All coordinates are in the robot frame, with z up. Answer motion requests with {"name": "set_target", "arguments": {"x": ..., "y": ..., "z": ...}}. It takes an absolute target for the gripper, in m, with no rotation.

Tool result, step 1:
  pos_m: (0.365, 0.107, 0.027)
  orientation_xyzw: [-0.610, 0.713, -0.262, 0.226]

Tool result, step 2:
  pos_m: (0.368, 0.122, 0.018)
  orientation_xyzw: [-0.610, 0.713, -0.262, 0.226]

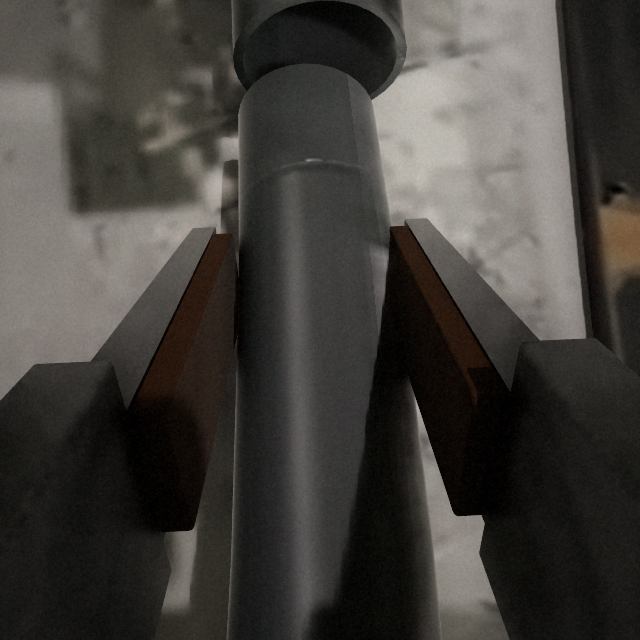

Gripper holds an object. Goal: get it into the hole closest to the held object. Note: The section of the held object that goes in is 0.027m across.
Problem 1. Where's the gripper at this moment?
(0.368, 0.122, 0.018)

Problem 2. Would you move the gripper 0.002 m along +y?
{"name": "set_target", "arguments": {"x": 0.368, "y": 0.124, "z": 0.018}}
